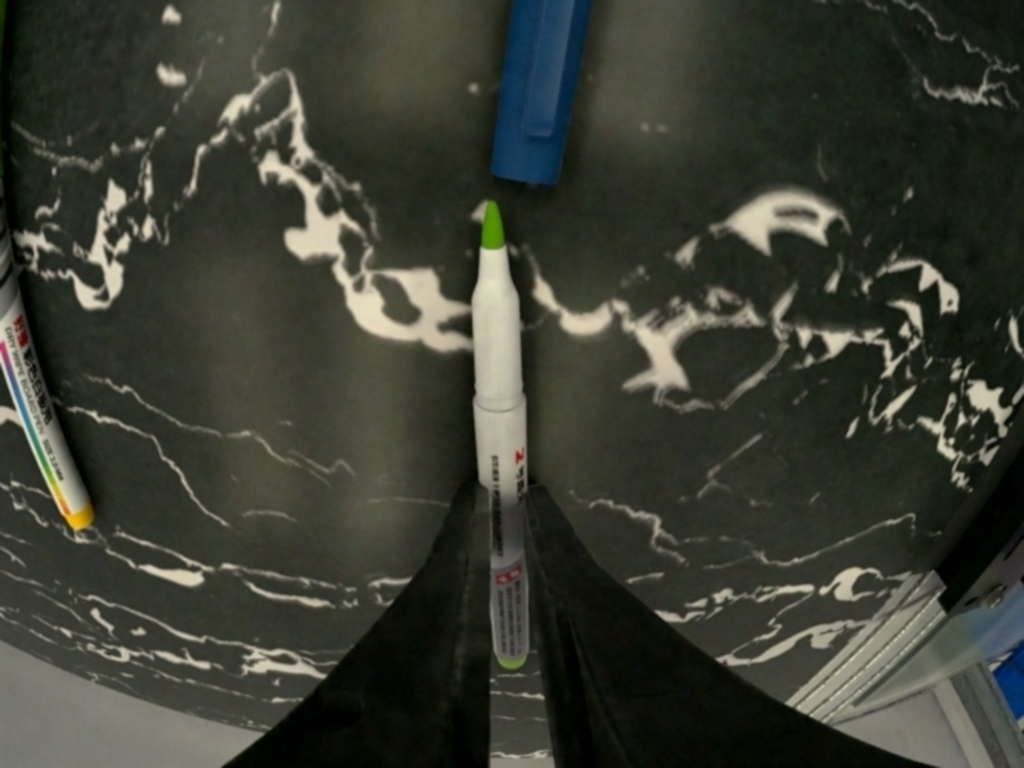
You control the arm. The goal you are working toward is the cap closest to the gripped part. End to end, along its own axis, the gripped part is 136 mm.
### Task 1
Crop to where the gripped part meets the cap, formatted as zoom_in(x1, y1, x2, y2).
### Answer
zoom_in(410, 110, 690, 390)
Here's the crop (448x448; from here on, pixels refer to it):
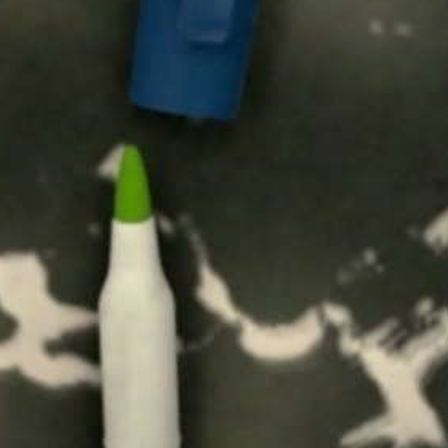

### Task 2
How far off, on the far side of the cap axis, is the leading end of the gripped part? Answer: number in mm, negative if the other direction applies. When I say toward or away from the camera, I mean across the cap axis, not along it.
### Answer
-0.9

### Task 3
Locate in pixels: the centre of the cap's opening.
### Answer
[183, 107]

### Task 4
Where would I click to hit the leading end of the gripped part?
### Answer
[130, 145]

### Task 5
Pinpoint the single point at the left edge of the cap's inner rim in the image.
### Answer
[136, 100]

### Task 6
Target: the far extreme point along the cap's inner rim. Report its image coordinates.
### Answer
[182, 101]

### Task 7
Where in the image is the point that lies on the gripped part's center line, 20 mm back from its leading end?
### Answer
[137, 328]

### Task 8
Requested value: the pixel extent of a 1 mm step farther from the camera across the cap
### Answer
1.3

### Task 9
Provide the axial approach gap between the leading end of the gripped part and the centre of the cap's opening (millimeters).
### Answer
4.5

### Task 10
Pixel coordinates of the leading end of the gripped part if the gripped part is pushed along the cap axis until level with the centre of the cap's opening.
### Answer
[136, 102]

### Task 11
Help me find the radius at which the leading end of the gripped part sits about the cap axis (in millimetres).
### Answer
4.7
